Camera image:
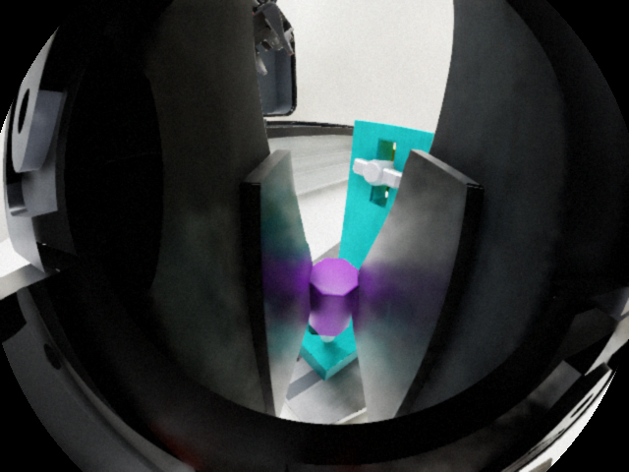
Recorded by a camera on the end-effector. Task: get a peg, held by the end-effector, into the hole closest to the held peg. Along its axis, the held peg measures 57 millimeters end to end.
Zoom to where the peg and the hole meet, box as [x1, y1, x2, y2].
[270, 270, 380, 380]
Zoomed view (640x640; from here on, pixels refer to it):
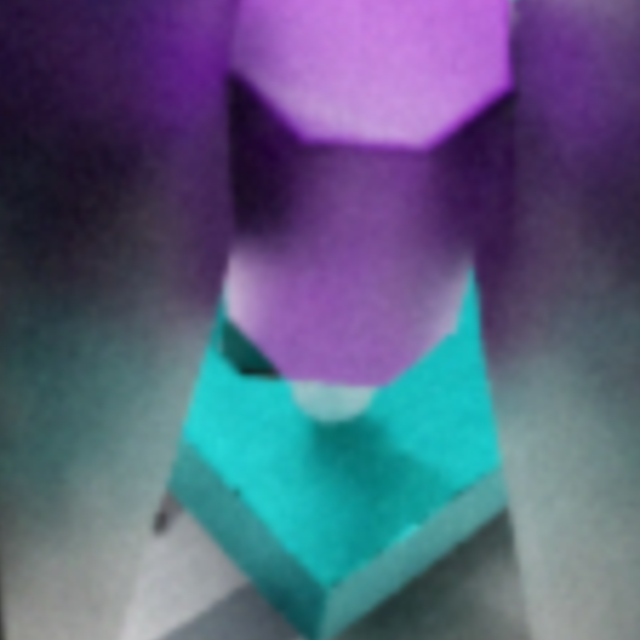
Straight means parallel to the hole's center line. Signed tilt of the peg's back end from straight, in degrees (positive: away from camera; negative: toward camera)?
-12°
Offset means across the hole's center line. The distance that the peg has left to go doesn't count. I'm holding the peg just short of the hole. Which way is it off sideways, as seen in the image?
Right.
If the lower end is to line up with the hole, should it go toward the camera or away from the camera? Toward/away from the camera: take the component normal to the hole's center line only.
away
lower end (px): [330, 398]
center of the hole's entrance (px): [265, 334]
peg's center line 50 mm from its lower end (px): [365, 94]
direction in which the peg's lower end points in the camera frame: [0.00, 0.75, 0.66]
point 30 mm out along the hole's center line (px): [287, 122]
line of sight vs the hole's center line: 37°
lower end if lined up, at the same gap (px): [267, 318]
